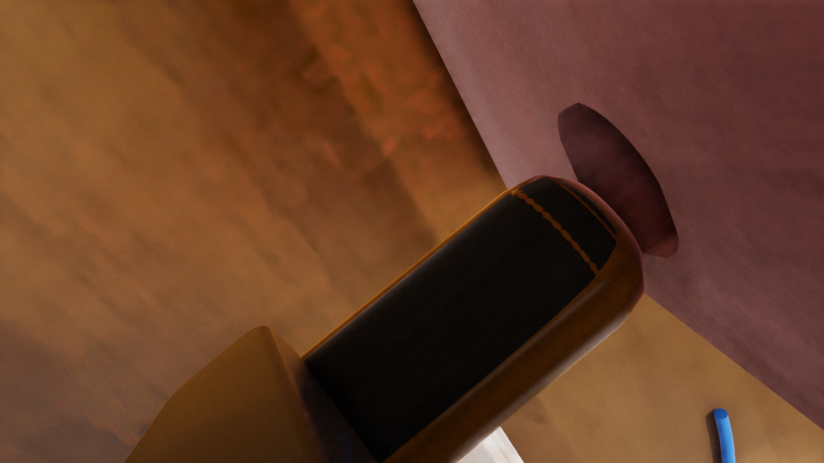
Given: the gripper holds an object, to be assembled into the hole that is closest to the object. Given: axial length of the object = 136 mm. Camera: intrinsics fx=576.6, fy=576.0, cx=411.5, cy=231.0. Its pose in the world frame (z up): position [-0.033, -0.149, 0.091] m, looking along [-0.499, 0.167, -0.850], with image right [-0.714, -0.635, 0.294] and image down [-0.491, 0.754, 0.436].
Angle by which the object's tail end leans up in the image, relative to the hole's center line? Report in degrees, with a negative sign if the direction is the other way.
-7
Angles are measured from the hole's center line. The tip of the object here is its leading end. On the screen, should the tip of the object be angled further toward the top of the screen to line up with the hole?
No
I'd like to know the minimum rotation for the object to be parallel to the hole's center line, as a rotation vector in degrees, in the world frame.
[-3, 1, -6]
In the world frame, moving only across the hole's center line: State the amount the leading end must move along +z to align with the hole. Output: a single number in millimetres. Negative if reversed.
-4
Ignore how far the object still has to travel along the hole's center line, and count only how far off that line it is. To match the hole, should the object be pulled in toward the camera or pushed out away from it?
Pushed out
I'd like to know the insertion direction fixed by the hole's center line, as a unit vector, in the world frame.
[-0.35, -0.94, 0.00]
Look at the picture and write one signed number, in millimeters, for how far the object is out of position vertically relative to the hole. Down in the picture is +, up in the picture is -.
+2 mm
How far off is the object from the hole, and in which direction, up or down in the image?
2 mm down
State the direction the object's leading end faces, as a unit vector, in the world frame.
[-0.25, -0.97, -0.06]
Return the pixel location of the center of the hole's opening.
[612, 182]
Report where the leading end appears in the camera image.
[606, 217]
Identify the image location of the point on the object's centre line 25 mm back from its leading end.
[395, 390]
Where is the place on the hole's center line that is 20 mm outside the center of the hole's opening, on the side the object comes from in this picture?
[439, 293]
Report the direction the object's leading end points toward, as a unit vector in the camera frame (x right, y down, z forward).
[0.77, -0.63, 0.02]
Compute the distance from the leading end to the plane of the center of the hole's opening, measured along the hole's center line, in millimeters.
3 mm
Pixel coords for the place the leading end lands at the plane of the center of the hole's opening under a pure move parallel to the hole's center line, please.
[637, 198]
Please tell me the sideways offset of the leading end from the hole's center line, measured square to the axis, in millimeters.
4 mm
